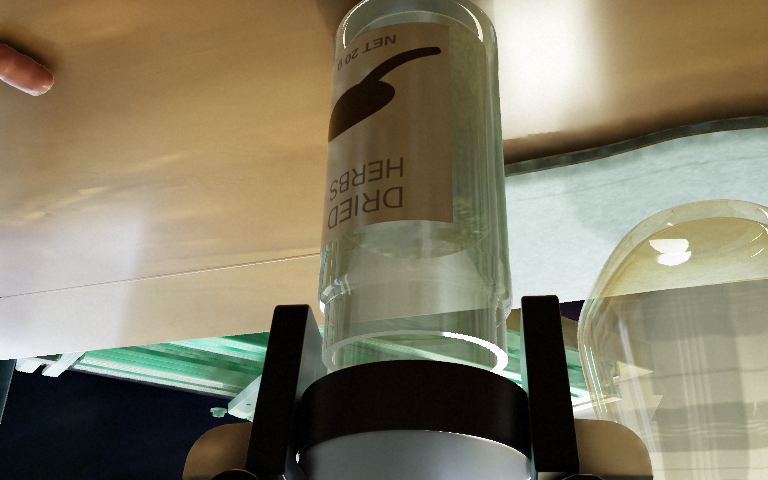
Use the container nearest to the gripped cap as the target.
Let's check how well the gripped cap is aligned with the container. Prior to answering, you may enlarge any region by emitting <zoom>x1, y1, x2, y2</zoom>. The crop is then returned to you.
<zoom>190, 70, 600, 480</zoom>
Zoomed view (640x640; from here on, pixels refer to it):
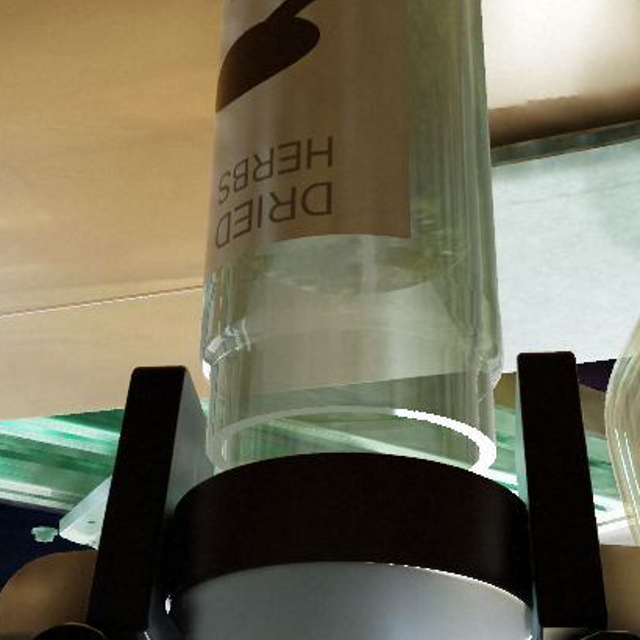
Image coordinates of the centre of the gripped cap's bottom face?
(352, 528)
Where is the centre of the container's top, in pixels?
(350, 455)
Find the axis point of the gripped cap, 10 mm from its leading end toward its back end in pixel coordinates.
(351, 609)
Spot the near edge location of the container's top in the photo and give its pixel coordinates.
(350, 405)
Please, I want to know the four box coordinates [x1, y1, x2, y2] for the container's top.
[207, 407, 495, 495]
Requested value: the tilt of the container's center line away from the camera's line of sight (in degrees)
72.4°
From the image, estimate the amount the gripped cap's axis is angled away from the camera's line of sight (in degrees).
68.2°
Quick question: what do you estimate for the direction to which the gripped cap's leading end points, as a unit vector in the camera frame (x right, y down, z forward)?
[0.03, -0.82, 0.57]
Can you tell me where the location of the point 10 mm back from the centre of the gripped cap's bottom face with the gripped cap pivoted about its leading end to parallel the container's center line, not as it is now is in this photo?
(352, 612)
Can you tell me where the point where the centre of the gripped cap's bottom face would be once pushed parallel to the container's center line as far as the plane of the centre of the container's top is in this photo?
(352, 438)
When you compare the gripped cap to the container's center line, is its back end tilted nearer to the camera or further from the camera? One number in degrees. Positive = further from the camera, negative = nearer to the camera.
-7.7
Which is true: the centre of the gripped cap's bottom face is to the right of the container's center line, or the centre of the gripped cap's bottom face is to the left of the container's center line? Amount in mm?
0 mm
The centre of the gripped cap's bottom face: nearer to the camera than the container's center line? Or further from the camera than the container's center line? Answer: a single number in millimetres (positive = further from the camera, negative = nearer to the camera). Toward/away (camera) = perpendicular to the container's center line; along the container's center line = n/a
-7
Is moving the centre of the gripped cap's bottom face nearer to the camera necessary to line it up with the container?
No
